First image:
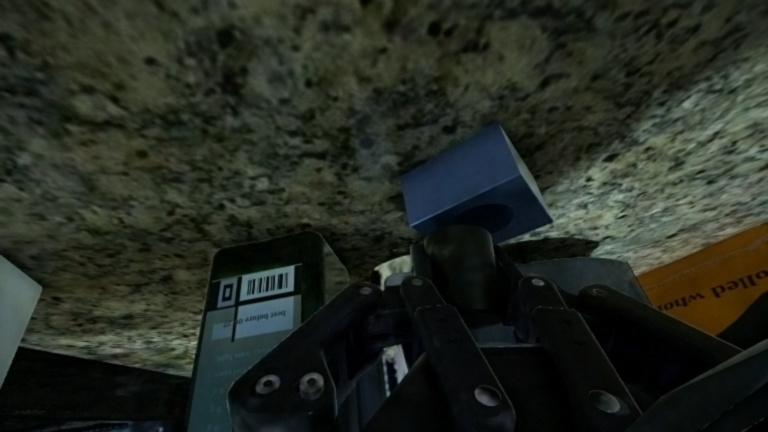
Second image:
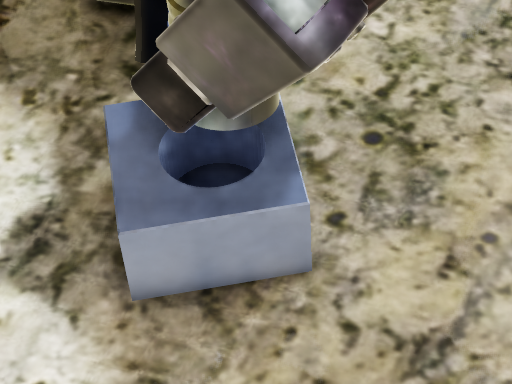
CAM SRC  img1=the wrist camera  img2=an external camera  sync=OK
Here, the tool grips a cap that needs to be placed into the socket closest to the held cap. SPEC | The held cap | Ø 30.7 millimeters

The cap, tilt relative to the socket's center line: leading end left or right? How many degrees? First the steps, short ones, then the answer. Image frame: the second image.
Leading end at (227, 99)
10 mm back along its center line: (225, 70)
If it were straight, that would be at (224, 73)
The difference has a component of 1.6 px right
At about 3.48 px/mm, that's 1.6 / 3.48 = 0.5 mm
Its rear end leans asin(0.5 / 10) = 3° that way, so its leading end points left
=> 3° left

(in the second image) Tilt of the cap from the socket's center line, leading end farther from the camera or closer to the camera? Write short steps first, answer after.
Leading end at (227, 99)
10 mm back along its center line: (225, 70)
If it were straight, that would be at (224, 73)
The difference has a component of 2.9 px farther from the camera
At about 2.3 px/mm, that's 2.9 / 2.3 = 1.3 mm
Its rear end leans asin(1.3 / 10) = 7° that way, so its leading end points closer to the camera
=> closer

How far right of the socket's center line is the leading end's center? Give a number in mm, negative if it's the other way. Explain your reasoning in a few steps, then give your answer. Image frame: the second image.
Leading end at (227, 99), socket at (212, 148)
Gap along the axis ≈ 7.7 mm
Pushed straight in, it lands at (228, 118)
Its miss has a component of 19.9 px right
Scale that way ≈ 3.4 px/mm
Offset = 19.9 / 3.4 = 5.9 mm
=> 5.9

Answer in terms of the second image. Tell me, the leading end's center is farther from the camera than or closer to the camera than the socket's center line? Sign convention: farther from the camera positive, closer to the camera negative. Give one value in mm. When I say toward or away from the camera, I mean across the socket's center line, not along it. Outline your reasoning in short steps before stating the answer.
The second image: leading end at (227, 99), socket at (212, 148)
The first image: leading end at (457, 241), socket at (480, 222)
Let g be the gap along the axis, d the offset away from the second image's camera, and s the offset to the right in the second image
s ≈ 5.9 mm
In the second image it looks 13.7 mm out along the axis: 0.71 g + 0.7 d - 0.01 s = 13.7
In the first image it looks -12.6 mm across the axis (right is positive): -0.98 d - 0.19 s = -12.6
Solving: g = 7.8 mm, d = 11.7 mm
=> 11.7
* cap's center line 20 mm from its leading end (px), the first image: (461, 281)
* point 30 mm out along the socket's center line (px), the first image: (499, 281)
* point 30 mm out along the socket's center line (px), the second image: (202, 70)
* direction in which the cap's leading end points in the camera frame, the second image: [0.02, 0.77, 0.64]
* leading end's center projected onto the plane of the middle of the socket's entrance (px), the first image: (453, 227)
